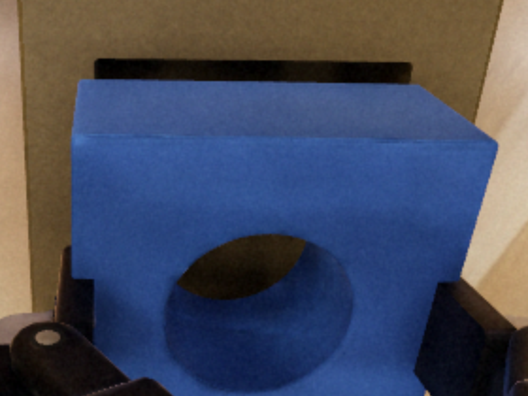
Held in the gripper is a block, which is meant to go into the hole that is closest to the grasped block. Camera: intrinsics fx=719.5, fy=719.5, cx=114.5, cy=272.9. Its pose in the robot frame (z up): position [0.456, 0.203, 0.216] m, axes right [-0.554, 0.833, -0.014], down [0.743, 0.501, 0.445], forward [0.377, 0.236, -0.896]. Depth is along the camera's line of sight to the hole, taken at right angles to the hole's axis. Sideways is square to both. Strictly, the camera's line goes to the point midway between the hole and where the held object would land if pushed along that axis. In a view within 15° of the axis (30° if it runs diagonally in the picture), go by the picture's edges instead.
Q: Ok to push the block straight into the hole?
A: No. Tilt the block's rear end 4 degrees toward the viewer, pivoting on its leading end. Move the block 3.7 mm to the right. Then guide it straight in.

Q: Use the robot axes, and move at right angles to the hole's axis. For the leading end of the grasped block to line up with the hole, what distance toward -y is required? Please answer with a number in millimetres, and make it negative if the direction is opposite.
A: -2.4

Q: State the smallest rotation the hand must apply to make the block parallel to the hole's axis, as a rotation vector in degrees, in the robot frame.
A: [4, -2, 0]

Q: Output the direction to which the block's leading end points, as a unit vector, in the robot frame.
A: [-0.04, -0.06, -1.00]

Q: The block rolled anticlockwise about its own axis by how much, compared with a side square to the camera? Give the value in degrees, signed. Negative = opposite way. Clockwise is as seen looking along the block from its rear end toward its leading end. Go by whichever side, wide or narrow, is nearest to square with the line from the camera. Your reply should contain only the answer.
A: -23

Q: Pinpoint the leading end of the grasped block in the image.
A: (232, 235)

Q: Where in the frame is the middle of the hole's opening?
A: (239, 209)

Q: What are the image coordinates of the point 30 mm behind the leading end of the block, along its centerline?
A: (255, 300)

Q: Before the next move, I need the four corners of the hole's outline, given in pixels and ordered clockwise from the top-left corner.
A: (93, 58), (413, 62), (361, 337), (94, 332)

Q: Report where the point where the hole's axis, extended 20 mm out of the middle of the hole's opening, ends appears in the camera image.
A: (251, 240)

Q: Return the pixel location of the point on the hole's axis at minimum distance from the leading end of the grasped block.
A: (247, 231)

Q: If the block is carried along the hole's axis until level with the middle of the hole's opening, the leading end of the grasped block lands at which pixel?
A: (225, 213)

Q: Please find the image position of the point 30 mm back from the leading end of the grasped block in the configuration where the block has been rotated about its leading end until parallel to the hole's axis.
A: (251, 292)
